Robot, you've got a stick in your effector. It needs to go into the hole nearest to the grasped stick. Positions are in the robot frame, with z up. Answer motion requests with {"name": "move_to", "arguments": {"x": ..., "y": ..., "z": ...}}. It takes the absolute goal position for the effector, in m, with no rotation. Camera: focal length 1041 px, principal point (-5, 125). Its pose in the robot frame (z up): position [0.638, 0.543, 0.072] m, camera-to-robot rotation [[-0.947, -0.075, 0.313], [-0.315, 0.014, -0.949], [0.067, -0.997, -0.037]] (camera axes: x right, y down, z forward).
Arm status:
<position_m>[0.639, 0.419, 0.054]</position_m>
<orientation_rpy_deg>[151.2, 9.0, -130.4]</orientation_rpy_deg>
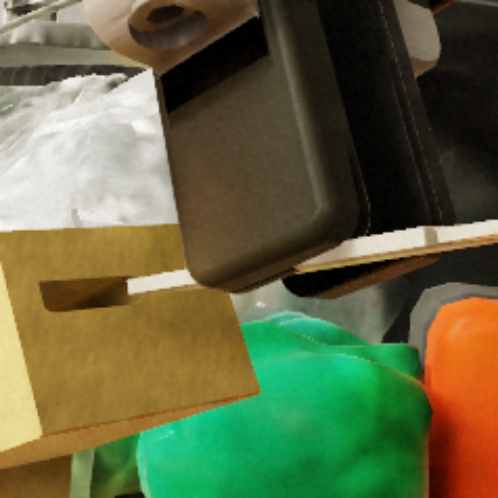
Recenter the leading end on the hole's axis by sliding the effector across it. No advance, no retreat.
{"name": "move_to", "arguments": {"x": 0.644, "y": 0.426, "z": 0.055}}
